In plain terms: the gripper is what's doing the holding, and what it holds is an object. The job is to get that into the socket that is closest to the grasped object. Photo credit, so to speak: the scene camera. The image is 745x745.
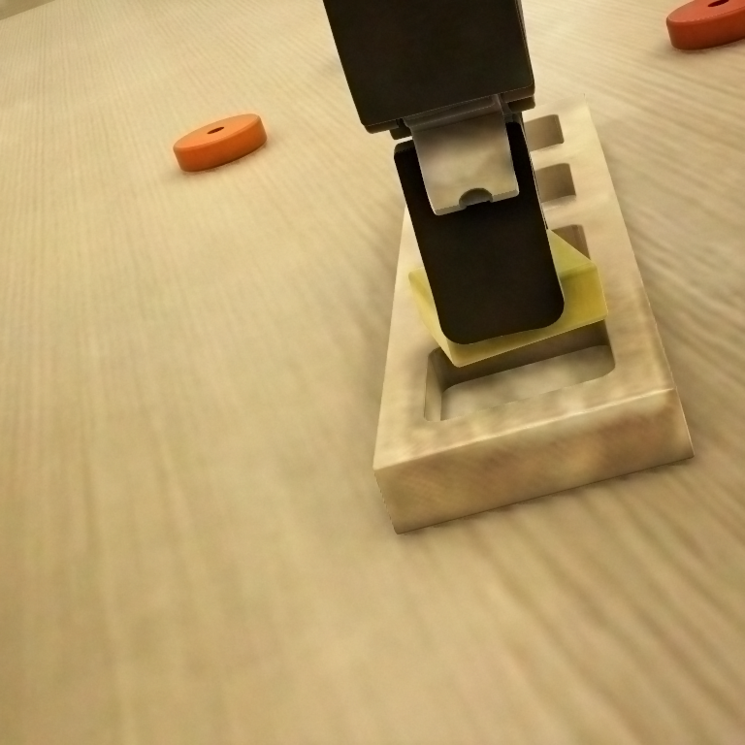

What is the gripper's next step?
Swing the object's upper end 2° left and 2° toward the camera, pivoting on its bottom. Twist it 14° clockwise, as seen from its upper end. Then guide it straight in.
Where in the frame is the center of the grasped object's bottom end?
(511, 320)
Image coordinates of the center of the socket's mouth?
(516, 360)
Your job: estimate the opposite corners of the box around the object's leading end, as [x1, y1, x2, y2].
[420, 276, 611, 370]
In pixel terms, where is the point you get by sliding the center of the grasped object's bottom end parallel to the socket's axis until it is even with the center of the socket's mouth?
(522, 356)
